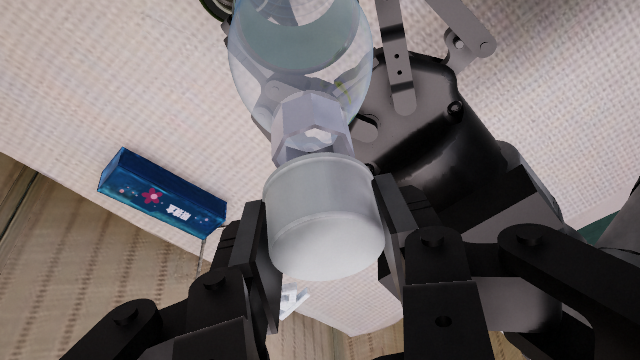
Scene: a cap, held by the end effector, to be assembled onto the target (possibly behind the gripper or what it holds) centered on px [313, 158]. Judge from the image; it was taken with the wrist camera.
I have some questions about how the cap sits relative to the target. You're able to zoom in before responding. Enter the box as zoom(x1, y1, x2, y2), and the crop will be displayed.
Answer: zoom(200, 50, 440, 290)
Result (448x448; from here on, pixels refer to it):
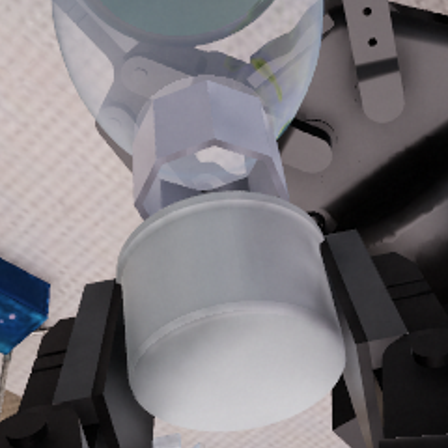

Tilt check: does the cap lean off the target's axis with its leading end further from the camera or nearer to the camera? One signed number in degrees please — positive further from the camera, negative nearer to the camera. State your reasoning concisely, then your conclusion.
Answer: Leading end at (222, 265)
20 mm back along its center line: (238, 368)
If it were straight, that would be at (233, 362)
The difference has a component of 6.9 px further from the camera
At about 4.31 px/mm, that's 6.9 / 4.31 = 1.6 mm
Its tail end leans asin(1.6 / 20) = 5° that way, so its leading end points nearer to the camera
Final answer: -5

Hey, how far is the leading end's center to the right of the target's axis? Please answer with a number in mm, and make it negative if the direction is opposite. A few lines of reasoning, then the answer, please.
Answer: Leading end at (222, 265), target at (212, 202)
Gap along the axis ≈ 15.2 mm
Pushed straight on, it lands at (214, 204)
Its miss has a component of 2.0 px to the right
Scale that way ≈ 5.73 px/mm
Offset = 2.0 / 5.73 = 0.3 mm
Final answer: 0.3

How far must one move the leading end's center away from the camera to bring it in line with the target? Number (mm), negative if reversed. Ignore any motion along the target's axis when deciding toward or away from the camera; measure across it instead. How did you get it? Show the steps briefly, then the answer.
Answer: Leading end at (222, 265), target at (212, 202)
Gap along the axis ≈ 15.2 mm
Pushed straight on, it lands at (214, 204)
Its miss has a component of 2.2 px further from the camera
Scale that way ≈ 4.35 px/mm
Offset = 2.2 / 4.35 = 0.5 mm
Final answer: -0.5

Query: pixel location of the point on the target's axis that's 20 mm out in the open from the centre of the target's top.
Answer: (222, 285)

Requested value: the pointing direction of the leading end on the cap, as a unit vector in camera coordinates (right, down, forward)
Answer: [-0.12, -0.73, 0.67]
